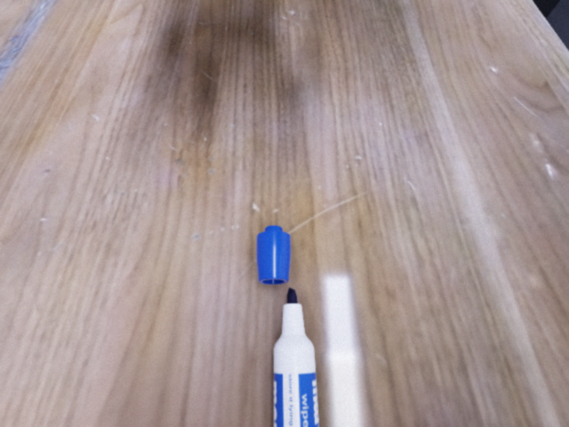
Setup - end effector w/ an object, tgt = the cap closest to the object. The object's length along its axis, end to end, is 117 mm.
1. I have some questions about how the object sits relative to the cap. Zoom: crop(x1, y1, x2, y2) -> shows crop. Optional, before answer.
crop(240, 260, 340, 360)
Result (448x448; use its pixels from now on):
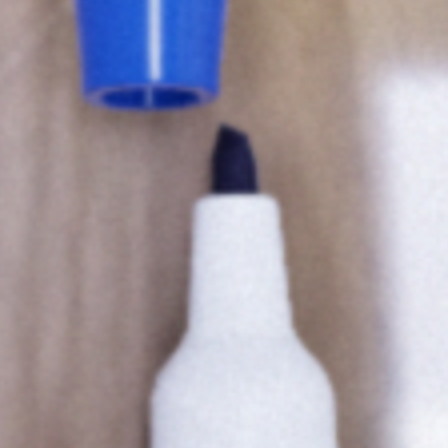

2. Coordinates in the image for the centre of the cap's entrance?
(150, 98)

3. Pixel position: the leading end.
(228, 119)

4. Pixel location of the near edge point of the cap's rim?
(149, 88)

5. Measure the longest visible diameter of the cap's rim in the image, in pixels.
97 px

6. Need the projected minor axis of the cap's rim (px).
20 px

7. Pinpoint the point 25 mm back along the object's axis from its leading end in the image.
(235, 370)

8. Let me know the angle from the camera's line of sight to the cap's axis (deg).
79 degrees

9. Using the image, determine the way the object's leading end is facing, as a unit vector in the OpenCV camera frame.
[-0.02, -0.89, 0.45]

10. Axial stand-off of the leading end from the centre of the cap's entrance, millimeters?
2.1 mm

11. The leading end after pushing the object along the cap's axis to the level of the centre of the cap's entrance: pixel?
(227, 101)
